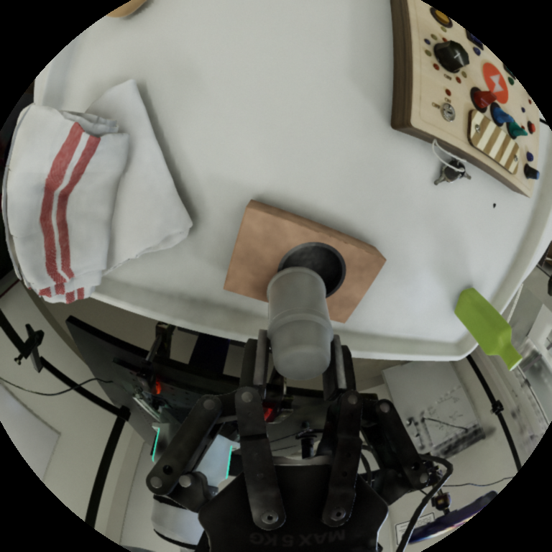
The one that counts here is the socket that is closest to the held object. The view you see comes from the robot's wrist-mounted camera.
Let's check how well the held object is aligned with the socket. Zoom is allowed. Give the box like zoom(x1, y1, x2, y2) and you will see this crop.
zoom(210, 210, 420, 420)
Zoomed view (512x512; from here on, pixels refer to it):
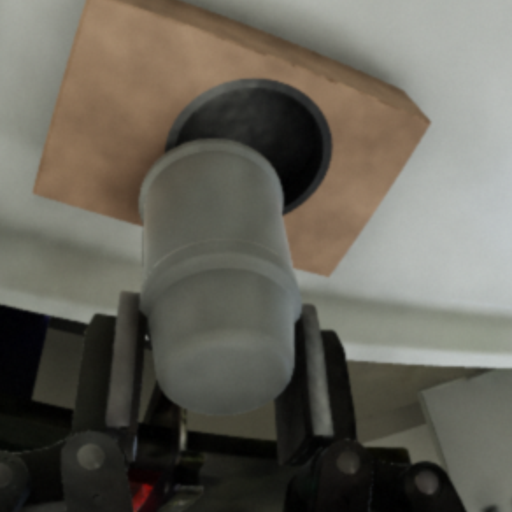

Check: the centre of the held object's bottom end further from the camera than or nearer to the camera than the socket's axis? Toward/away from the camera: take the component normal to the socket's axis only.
further

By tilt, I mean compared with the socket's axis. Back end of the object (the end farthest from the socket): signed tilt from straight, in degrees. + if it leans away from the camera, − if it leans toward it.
-4°

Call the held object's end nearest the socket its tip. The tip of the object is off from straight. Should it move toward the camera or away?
toward
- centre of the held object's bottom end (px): (211, 201)
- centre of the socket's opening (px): (249, 157)
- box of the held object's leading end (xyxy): [139, 137, 281, 257]
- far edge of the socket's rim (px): (257, 216)
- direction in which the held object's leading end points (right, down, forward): [0.03, -0.47, 0.88]
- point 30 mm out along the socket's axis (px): (262, 214)
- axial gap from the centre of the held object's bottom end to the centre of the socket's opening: 8.9 mm
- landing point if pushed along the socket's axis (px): (209, 185)
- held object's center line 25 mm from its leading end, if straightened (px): (215, 254)
